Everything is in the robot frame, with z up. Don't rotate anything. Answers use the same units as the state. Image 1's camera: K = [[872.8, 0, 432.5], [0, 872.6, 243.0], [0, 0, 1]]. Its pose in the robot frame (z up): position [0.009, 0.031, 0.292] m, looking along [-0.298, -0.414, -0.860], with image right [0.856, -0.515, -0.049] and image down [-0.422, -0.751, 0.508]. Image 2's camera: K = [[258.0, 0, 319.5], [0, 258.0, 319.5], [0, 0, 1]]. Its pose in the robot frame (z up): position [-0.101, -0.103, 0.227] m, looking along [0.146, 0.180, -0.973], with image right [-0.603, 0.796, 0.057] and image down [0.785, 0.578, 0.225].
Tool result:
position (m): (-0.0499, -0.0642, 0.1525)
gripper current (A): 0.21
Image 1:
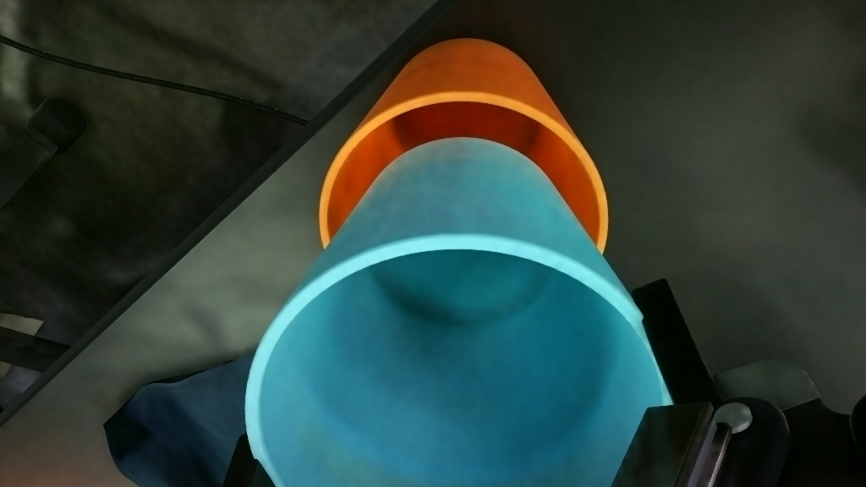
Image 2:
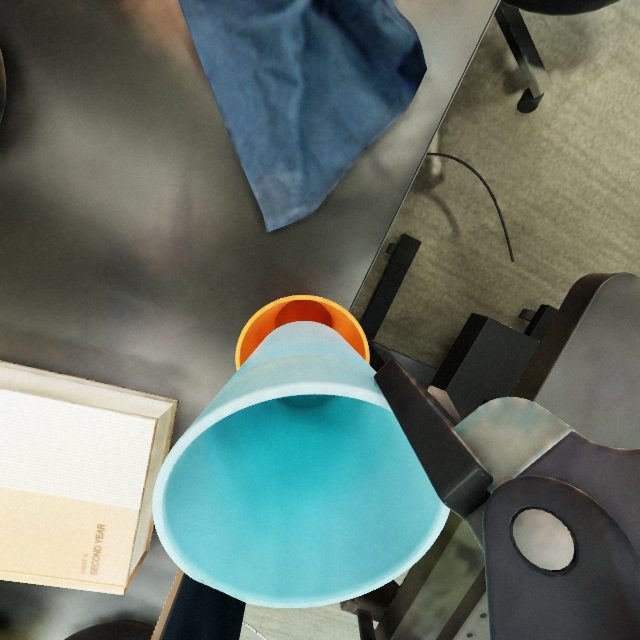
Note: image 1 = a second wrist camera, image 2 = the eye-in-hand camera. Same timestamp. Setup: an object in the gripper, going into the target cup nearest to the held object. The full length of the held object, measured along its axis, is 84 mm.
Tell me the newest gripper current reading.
0.21 A
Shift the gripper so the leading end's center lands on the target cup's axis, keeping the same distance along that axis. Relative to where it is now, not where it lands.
(-0.0005, -0.0009, 0.0000)
